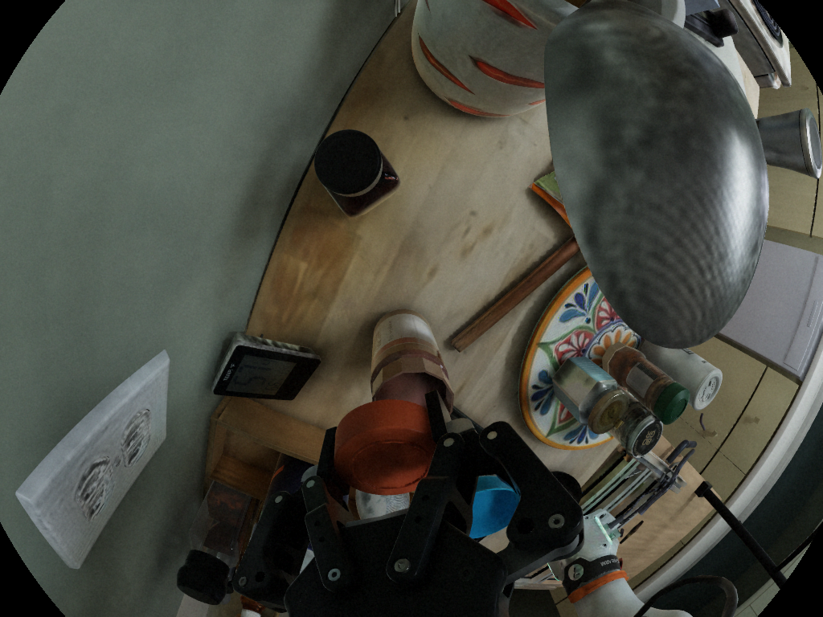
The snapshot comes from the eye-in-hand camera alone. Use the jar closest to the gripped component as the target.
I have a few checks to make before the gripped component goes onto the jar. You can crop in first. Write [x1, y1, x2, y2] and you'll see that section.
[240, 300, 480, 540]
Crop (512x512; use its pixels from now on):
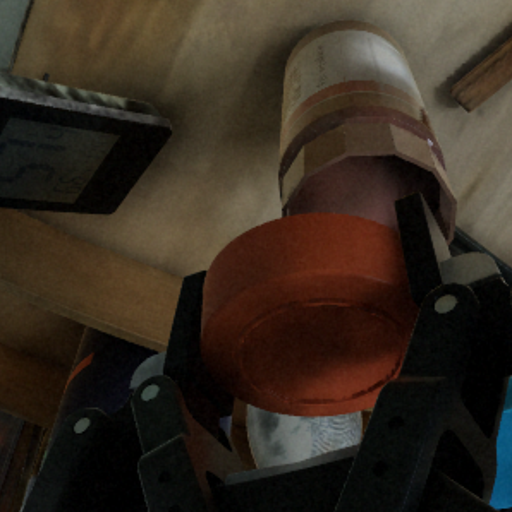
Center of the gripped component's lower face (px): x=317, y=296
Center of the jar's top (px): x=370, y=225
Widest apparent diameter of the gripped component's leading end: 226 px
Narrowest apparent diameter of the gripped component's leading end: 152 px
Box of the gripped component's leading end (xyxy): [203, 212, 429, 364]
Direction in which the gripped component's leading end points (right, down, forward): [-0.11, -0.39, 0.92]
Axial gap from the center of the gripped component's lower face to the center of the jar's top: 27 mm
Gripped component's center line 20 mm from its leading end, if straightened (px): x=320, y=352
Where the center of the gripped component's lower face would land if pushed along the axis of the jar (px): x=314, y=235

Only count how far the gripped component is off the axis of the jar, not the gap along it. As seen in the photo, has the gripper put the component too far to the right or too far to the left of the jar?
It has put it too far to the left.

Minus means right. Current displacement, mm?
16 mm

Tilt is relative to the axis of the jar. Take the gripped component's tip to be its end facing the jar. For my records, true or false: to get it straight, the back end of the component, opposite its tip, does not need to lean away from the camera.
True

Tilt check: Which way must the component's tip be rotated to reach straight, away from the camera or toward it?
The tip must be rotated 4.6° away from the camera.

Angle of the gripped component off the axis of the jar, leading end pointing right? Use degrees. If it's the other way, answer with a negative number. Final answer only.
-0.6

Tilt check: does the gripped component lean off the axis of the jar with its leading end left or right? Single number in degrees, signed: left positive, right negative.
0.6
